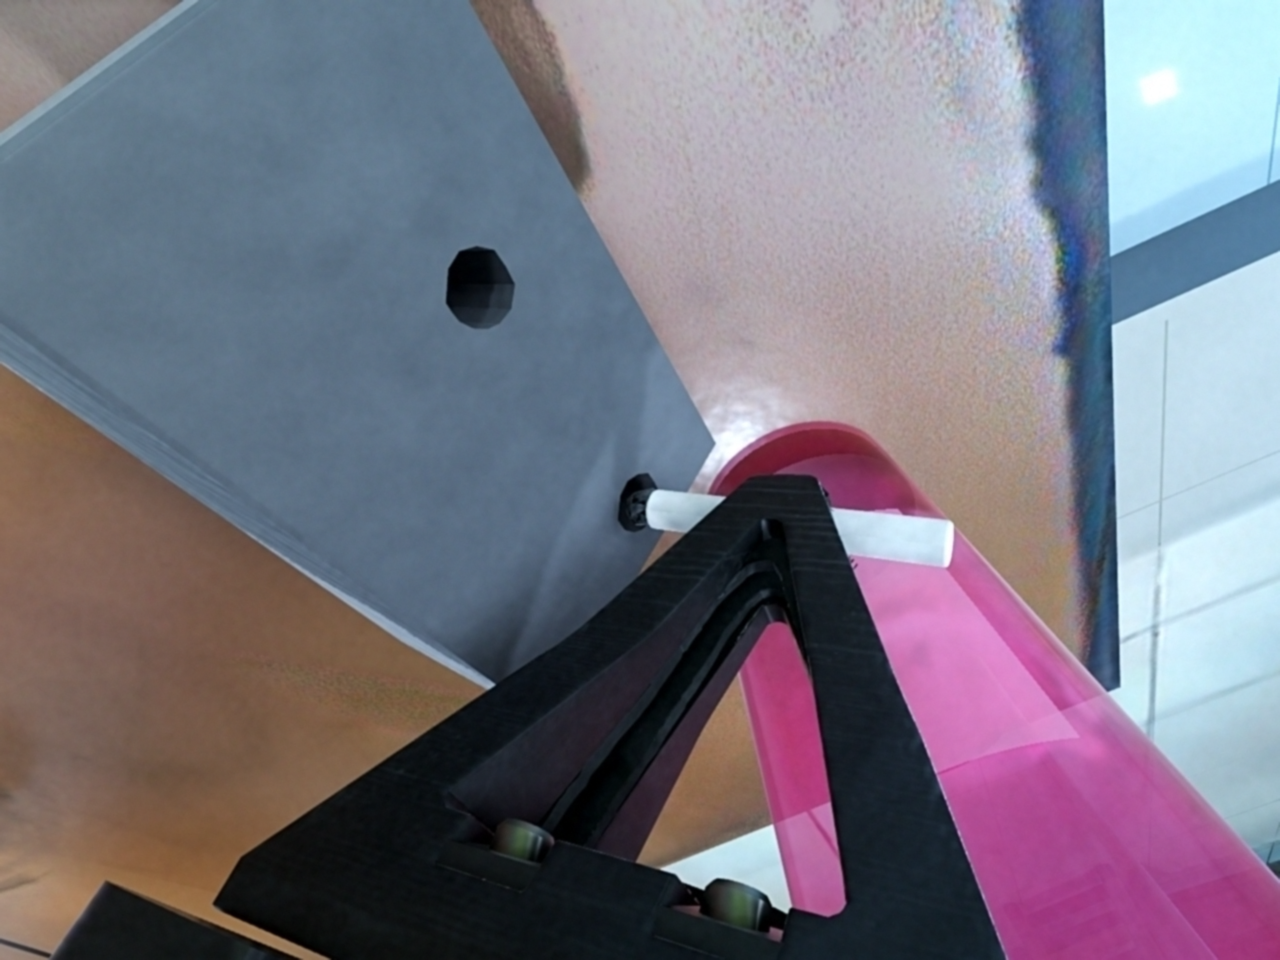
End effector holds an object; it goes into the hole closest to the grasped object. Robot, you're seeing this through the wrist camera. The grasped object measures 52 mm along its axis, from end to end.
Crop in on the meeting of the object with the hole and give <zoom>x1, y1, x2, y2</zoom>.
<zoom>530, 430, 720, 620</zoom>
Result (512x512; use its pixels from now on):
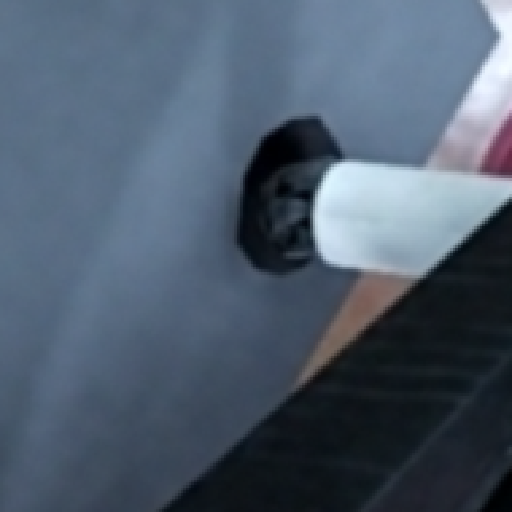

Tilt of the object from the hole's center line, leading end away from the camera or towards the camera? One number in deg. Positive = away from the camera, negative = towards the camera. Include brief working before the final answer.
If it were straight, the object would be seen about 51° from end-on
It's seen about 61° from end-on
Its tail end leans 61 - 51 = 10° away from the camera, so its leading end points towards the camera
Final answer: -10

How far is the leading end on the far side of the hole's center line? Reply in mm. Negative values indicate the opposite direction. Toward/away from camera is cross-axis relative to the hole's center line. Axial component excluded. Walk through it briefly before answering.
Leading end at (262, 201), hole at (293, 200)
Gap along the axis ≈ 1.5 mm
Pushed straight in, it lands at (244, 196)
Its miss has a component of 48.9 px towards the camera
Scale that way ≈ 9.56 px/mm
Offset = 48.9 / 9.56 = 5.1 mm
Final answer: -5.1

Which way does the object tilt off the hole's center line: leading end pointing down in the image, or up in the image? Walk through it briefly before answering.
Leading end at (262, 201)
10 mm back along its center line: (402, 217)
If it were straight, that would be at (384, 232)
The difference has a component of 18.6 px up in the image
At about 16.18 px/mm, that's 18.6 / 16.18 = 1.1 mm
Its tail end leans asin(1.1 / 10) = 6° that way, so its leading end points down in the image
Final answer: down
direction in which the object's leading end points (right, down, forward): [-0.88, -0.09, 0.47]
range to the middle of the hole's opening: 13.2 cm
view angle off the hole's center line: 51°
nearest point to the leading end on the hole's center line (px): (311, 204)
